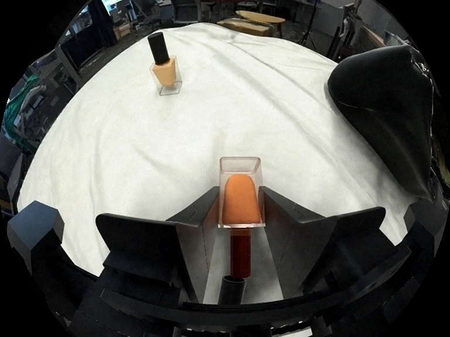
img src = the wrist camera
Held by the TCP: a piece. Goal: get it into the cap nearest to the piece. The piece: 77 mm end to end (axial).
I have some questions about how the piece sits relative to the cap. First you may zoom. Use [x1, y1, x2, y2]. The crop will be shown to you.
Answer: [190, 210, 300, 320]
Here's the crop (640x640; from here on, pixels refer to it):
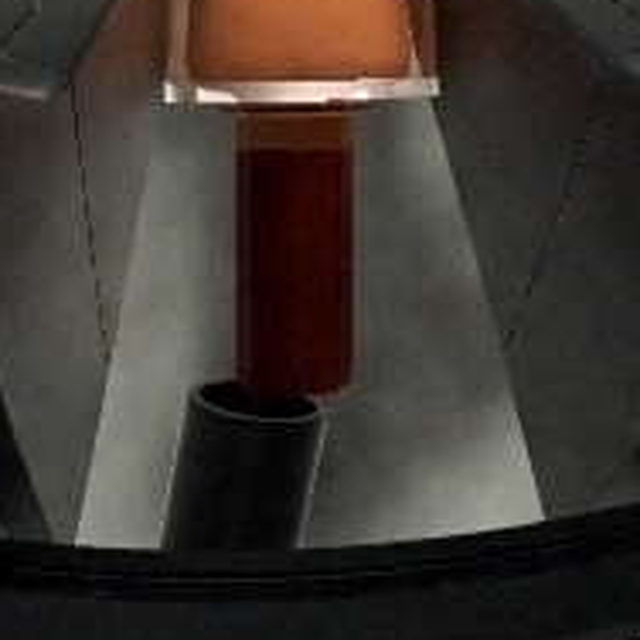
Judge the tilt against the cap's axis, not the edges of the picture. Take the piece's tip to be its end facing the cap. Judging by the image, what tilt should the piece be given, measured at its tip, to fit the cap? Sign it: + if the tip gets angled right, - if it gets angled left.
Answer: -8.8°
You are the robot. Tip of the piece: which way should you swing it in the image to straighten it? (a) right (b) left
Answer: b
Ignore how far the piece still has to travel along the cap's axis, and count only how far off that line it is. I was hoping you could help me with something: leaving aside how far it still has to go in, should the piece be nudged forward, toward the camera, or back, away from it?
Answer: back
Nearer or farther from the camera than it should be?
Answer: nearer
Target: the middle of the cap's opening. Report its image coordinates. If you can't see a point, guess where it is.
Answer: (257, 400)
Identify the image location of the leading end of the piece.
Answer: (293, 381)
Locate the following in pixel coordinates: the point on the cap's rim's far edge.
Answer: (261, 385)
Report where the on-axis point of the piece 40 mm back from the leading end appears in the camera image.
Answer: (293, 35)
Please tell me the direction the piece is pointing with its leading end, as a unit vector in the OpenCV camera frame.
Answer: [0.00, 0.93, -0.37]
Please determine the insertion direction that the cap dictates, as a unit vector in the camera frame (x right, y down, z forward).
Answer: [-0.16, 0.91, -0.39]
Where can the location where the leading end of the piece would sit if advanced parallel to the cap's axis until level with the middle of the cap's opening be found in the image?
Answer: (286, 421)
